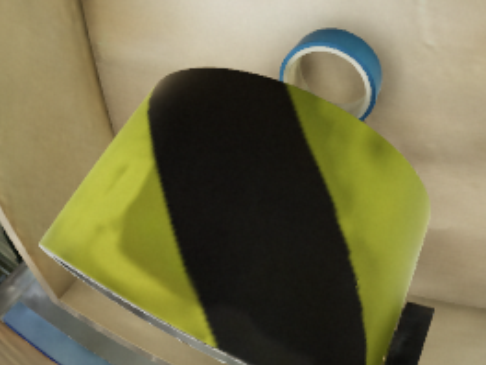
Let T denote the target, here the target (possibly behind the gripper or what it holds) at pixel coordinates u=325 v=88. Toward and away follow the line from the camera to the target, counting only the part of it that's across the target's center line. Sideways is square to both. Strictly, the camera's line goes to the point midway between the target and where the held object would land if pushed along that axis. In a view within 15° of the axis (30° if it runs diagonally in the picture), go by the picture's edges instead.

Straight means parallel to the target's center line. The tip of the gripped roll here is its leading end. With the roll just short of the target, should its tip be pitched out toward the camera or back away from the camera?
Back away from the camera

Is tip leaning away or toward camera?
toward

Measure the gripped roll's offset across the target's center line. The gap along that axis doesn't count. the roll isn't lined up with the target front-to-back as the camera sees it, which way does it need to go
forward, toward the camera

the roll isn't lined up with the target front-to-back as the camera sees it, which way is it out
back, away from the camera
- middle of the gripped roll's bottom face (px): [280, 176]
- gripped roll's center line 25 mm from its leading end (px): [240, 252]
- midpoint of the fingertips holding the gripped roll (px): [387, 309]
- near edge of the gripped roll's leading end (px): [333, 101]
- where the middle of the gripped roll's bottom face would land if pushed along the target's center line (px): [321, 107]
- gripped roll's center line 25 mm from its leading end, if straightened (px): [240, 240]
